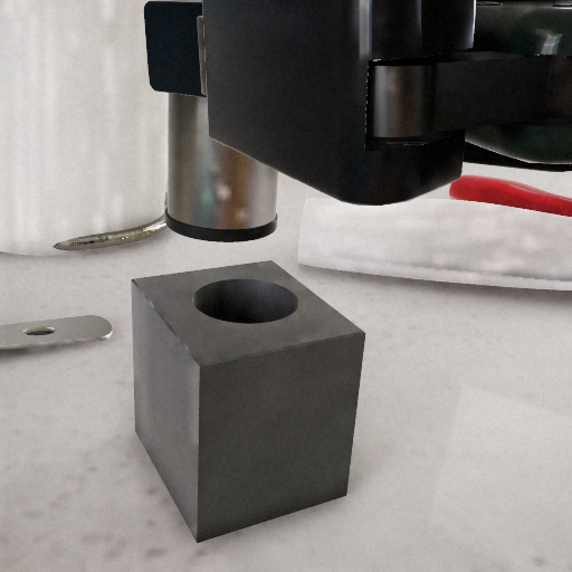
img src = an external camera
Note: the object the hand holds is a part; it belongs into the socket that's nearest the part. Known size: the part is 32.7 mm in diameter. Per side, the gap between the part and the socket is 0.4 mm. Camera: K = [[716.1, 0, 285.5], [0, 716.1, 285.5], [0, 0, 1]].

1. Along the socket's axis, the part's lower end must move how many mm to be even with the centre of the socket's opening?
27.1 mm
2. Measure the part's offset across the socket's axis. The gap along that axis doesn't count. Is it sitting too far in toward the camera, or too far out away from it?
Too far in toward the camera
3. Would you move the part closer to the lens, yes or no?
No
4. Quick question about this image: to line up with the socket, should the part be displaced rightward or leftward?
It should be displaced rightward.
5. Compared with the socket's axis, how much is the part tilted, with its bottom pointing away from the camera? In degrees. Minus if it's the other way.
0
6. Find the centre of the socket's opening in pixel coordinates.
(245, 299)
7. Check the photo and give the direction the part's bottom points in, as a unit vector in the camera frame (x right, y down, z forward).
[-0.07, 0.92, 0.39]
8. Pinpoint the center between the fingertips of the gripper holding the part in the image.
(206, 41)
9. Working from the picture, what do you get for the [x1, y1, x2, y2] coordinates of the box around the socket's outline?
[192, 279, 298, 323]
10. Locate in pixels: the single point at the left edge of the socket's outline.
(192, 298)
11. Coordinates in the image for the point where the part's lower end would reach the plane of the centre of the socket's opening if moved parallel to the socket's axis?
(219, 307)
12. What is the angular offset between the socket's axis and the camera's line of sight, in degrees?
65°
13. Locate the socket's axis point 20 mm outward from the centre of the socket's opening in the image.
(248, 240)
